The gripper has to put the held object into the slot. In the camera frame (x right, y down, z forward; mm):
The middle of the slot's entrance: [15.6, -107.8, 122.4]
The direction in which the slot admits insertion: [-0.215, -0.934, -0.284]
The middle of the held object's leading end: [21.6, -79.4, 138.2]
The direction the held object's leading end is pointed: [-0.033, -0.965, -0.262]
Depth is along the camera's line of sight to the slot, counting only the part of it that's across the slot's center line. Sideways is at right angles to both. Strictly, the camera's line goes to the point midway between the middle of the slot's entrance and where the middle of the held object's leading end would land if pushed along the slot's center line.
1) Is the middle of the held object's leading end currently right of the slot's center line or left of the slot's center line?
left
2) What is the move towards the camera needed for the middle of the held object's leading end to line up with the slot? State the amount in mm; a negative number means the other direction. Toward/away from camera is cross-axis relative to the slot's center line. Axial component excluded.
6.5
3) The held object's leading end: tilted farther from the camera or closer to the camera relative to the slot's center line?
farther
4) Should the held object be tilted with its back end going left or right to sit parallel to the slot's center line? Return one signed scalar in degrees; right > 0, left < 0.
10
